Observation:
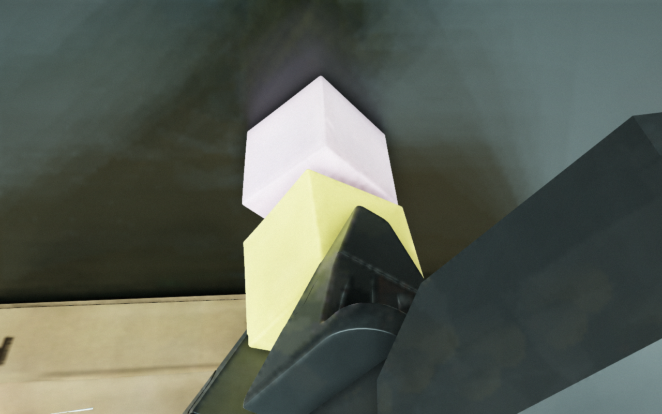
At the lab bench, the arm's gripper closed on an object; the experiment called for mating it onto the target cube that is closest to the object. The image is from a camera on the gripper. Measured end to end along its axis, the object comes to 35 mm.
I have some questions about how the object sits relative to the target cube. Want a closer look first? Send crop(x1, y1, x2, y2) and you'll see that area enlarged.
crop(180, 10, 450, 280)
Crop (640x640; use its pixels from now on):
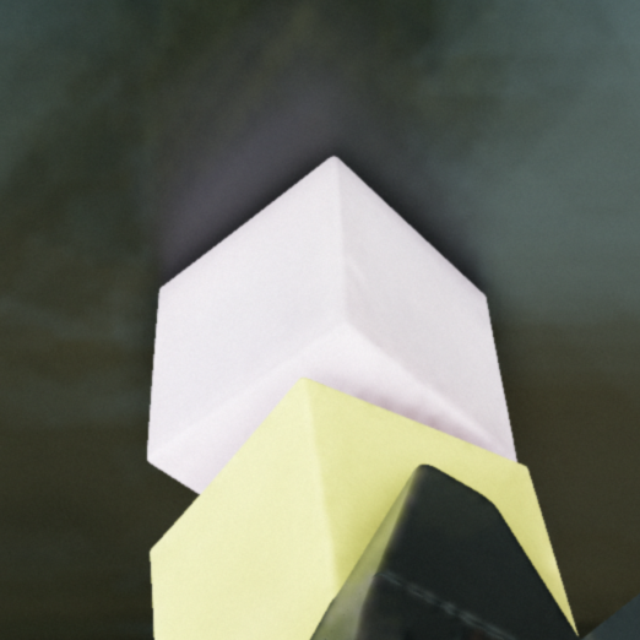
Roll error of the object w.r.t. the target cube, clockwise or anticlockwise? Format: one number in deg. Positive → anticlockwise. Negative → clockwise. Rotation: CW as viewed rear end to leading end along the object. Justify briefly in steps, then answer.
Across its leading end, its midline runs from x=218, y=463 to x=443, y=544
Matched to the target cube, that would run from x=239, y=444 to x=422, y=560
So it's rolled about 13° anticlockwise
Answer: +13
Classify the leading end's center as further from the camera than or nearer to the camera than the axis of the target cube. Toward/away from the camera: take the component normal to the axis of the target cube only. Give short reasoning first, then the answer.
Leading end at x=336, y=506, target cube at x=334, y=464
Gap along the axis ≈ 8.8 mm
Pushed straight on, it lands at x=334, y=454
Its miss has a component of 10.4 px nearer to the camera
Scale that way ≈ 5.19 px/mm
Offset = 10.4 / 5.19 = 2.0 mm
Answer: nearer
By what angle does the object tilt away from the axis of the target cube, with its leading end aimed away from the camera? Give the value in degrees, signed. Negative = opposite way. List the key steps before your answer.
If it were straight, the object would be seen about 50° from end-on
It's seen about 50° from end-on
Its rear end leans 50 - 50 = 0°
Answer: 0
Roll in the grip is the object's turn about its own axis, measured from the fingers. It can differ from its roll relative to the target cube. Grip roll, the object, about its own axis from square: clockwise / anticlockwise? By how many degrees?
0°
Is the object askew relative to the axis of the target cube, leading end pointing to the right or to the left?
left
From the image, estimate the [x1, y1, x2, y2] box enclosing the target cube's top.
[142, 321, 521, 580]
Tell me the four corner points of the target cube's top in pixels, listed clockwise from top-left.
x=142, y=462, x=345, y=321, x=521, y=467, x=325, y=580
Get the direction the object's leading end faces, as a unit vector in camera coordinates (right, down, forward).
[-0.14, -0.74, 0.66]
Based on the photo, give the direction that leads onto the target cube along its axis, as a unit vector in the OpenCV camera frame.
[-0.05, -0.74, 0.67]
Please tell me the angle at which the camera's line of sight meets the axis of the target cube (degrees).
48°
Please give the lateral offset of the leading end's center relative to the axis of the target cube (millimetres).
2.0 mm
